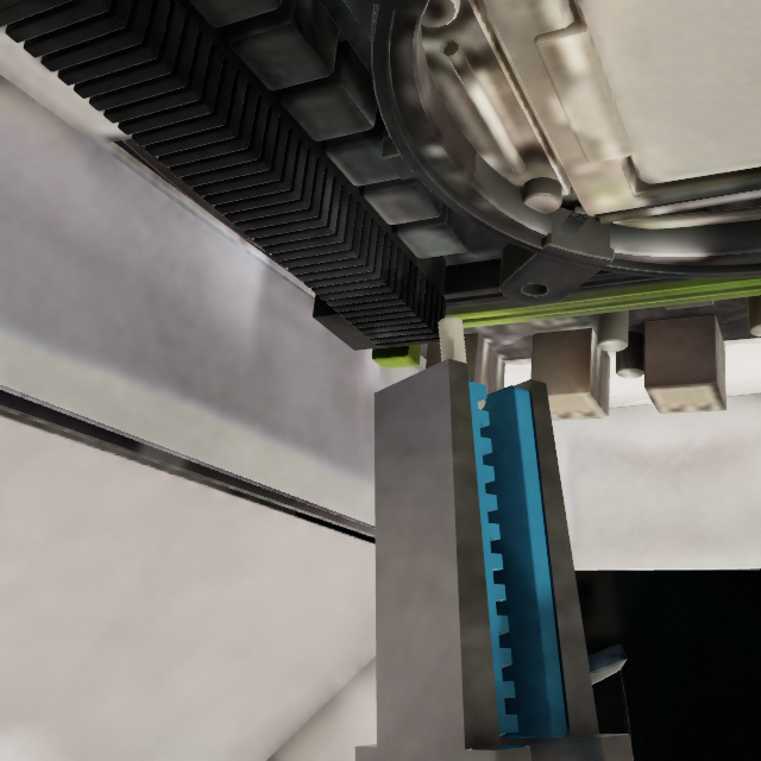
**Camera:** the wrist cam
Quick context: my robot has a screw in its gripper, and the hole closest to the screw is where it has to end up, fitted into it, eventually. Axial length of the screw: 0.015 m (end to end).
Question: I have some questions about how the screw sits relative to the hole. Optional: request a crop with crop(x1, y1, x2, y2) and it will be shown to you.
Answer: crop(330, 140, 650, 460)
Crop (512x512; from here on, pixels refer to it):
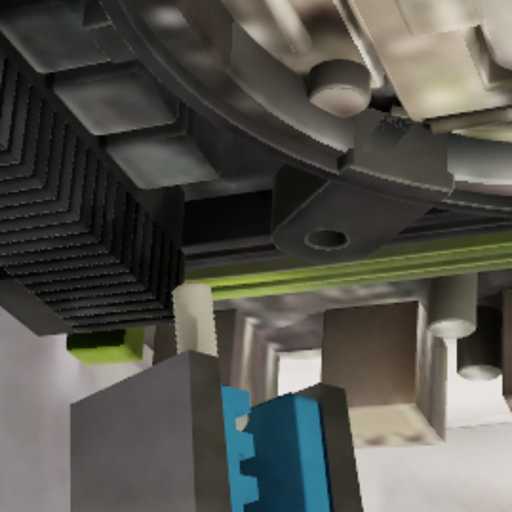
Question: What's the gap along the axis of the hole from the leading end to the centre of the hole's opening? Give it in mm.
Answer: 10 mm
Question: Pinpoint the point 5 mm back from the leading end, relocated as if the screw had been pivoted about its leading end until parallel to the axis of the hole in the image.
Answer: (187, 334)
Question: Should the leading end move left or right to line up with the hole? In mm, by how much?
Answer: Right, 13 mm
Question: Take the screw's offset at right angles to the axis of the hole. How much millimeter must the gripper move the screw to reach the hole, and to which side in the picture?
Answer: 13 mm to the right
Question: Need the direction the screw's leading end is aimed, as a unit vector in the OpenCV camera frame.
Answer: [-0.06, -0.94, 0.35]
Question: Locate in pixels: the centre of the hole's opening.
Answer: (326, 240)
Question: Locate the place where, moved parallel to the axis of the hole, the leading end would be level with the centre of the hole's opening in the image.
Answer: (198, 197)
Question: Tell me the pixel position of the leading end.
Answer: (191, 287)
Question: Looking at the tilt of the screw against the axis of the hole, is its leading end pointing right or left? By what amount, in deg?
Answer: Left, 8.8°
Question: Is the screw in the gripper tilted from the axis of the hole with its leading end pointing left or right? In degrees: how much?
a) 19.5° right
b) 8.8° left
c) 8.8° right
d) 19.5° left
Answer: b
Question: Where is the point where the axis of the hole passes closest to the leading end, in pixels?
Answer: (323, 327)
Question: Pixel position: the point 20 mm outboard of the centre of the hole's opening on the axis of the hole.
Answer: (320, 418)
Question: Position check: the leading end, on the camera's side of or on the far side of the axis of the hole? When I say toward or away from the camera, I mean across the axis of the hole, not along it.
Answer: Camera's side
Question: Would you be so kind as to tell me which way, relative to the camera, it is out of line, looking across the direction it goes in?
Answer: Toward the camera
